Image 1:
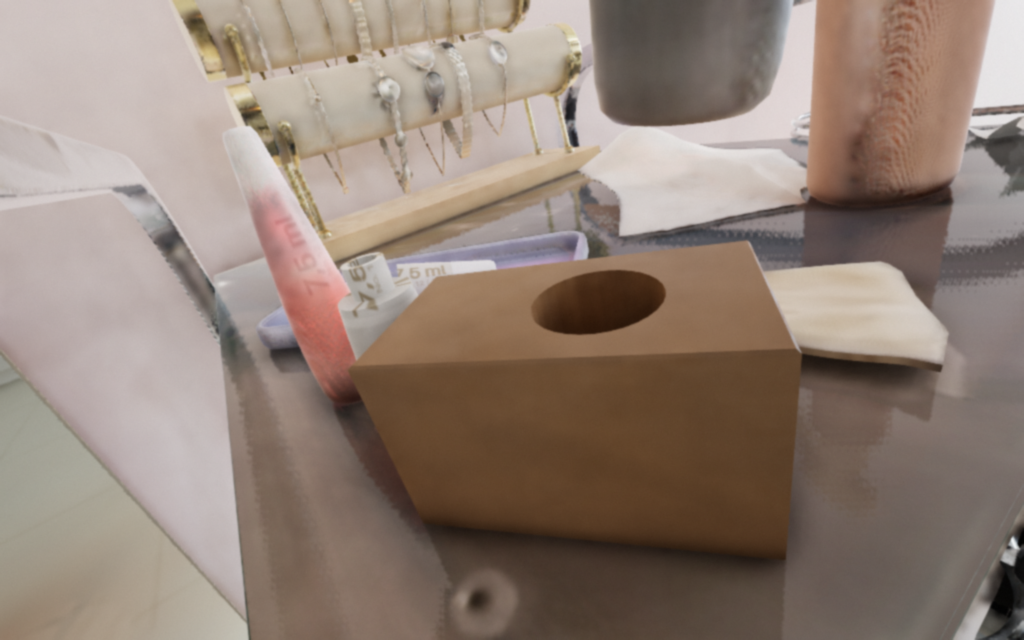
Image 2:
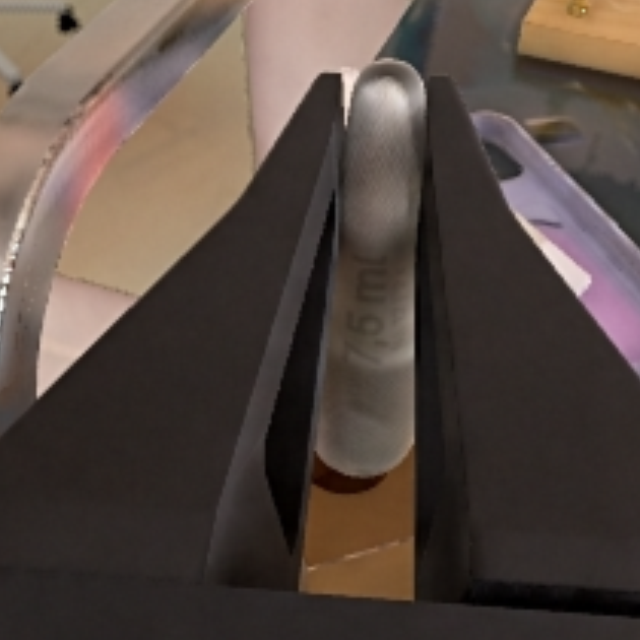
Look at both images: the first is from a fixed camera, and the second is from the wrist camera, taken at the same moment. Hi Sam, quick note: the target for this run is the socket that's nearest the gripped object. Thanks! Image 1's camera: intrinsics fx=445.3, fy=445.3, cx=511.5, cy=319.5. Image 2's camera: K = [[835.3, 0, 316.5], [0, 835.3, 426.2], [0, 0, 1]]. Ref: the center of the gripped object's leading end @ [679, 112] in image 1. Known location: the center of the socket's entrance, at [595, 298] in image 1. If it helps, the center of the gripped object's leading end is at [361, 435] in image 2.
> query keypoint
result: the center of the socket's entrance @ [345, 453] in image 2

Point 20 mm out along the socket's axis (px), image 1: [577, 188]
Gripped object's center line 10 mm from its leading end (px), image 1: [685, 24]
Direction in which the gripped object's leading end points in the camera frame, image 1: [0.13, 0.84, 0.53]
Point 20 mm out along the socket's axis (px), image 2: [347, 403]
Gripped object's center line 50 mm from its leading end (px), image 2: [372, 281]
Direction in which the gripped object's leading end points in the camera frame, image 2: [0.01, 0.50, 0.86]
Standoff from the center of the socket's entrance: 28.4 mm
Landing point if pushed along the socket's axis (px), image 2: [357, 507]
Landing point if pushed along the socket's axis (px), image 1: [689, 297]

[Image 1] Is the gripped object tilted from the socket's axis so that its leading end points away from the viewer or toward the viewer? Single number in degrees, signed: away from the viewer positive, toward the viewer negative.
3

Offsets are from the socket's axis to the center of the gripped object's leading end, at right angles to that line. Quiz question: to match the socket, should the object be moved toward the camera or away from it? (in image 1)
Away from it

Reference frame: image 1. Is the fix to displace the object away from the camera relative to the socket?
Yes

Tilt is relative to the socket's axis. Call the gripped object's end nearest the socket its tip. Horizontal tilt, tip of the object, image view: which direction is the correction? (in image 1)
Right

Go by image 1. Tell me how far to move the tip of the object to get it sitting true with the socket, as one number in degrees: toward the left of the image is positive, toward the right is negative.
-7°

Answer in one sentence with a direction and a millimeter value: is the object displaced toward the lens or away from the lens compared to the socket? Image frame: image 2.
It is displaced 15.5 mm toward the lens.

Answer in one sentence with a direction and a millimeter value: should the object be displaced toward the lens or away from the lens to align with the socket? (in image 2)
It should be displaced 15.5 mm away from the lens.
